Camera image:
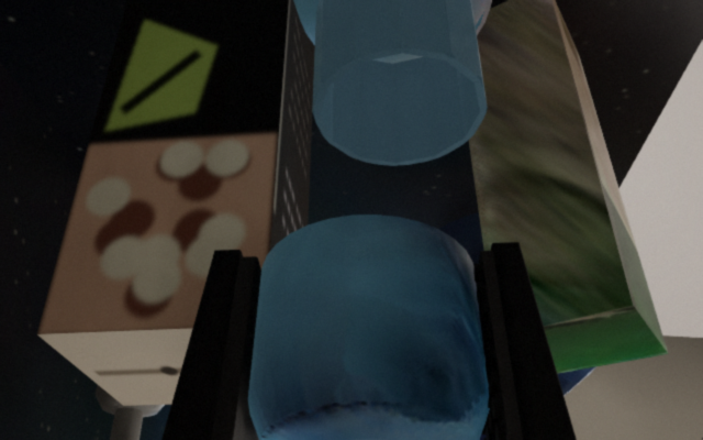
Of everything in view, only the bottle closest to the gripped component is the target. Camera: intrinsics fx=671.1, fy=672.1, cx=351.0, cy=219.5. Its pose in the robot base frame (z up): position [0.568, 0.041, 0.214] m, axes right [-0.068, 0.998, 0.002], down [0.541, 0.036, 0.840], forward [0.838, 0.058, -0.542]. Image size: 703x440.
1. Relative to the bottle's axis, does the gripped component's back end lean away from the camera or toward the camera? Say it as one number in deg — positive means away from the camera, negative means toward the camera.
-7
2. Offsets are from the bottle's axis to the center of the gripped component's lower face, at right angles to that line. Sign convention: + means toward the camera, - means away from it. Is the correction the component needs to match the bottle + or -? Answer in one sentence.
The correction is +.
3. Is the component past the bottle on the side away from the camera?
Yes
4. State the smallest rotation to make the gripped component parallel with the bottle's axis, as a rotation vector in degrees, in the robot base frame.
[-1, 7, 0]
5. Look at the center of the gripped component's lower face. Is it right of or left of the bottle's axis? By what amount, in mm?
7 mm left
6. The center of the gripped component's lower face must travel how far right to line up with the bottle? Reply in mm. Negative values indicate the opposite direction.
7
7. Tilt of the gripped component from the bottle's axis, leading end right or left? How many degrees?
0 deg
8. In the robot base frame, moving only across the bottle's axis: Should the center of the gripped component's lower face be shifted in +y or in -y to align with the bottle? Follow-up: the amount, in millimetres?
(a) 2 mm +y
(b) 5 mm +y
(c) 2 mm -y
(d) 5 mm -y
b
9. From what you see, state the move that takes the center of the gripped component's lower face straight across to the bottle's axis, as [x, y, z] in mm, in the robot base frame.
[-13.5, 5.4, 0.0]
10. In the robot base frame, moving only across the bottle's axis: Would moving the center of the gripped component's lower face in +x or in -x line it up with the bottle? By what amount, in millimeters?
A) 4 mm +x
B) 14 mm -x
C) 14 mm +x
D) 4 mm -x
B
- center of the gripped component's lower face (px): (367, 282)
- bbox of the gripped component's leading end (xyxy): [261, 214, 474, 336]
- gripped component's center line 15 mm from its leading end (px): (368, 357)
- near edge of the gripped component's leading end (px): (362, 214)
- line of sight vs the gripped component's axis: 56 deg
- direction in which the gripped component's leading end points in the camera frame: [0.01, -0.77, 0.64]
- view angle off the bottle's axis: 48 deg
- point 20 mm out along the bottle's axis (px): (404, 201)
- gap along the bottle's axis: 29 mm
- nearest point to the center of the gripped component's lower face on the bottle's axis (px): (407, 245)
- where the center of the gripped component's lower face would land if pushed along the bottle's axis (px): (365, 157)
